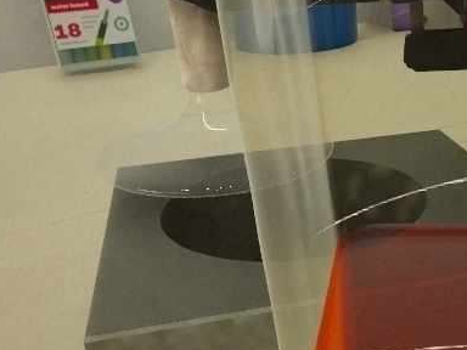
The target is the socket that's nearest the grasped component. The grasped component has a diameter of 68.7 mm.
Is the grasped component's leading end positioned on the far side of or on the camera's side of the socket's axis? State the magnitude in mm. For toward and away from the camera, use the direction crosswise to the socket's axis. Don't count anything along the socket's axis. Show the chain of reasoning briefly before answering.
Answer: Lower end at (218, 151), socket at (295, 201)
Gap along the axis ≈ 8.6 mm
Pushed straight in, it lands at (222, 179)
Its miss has a component of 29.8 px away from the camera
Scale that way ≈ 1.22 px/mm
Offset = 29.8 / 1.22 = 24.4 mm
=> 24.4 mm to the far side

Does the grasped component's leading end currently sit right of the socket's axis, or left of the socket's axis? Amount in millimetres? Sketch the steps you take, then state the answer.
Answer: Lower end at (218, 151), socket at (295, 201)
Gap along the axis ≈ 8.6 mm
Pushed straight in, it lands at (222, 179)
Its miss has a component of 69.8 px left
Scale that way ≈ 3.49 px/mm
Offset = 69.8 / 3.49 = 20.0 mm
=> 20.0 mm left

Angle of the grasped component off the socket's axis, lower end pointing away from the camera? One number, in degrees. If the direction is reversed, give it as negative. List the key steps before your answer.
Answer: If it were straight, the grasped component would be seen about 73° from end-on
It's seen about 71° from end-on
Its rear end leans 73 - 71 = 2° towards the camera, so its lower end points away from the camera
=> 2

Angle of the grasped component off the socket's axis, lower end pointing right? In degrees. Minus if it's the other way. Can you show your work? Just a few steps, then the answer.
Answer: Lower end at (218, 151)
30 mm back along its center line: (203, 48)
If it were straight, that would be at (202, 47)
The difference has a component of 1.5 px right
At about 3.69 px/mm, that's 1.5 / 3.69 = 0.4 mm
Its rear end leans asin(0.4 / 30) = 1° that way, so its lower end points left
=> -1

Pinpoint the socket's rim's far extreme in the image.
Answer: (285, 160)

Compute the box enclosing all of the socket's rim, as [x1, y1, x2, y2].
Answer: [160, 158, 426, 261]

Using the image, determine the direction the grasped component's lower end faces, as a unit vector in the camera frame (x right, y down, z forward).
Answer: [0.02, 0.87, 0.49]

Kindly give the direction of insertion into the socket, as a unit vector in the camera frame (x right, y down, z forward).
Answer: [0.04, 0.88, 0.47]

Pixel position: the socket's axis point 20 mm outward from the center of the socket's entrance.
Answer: (288, 130)

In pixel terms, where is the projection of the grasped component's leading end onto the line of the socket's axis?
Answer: (292, 171)
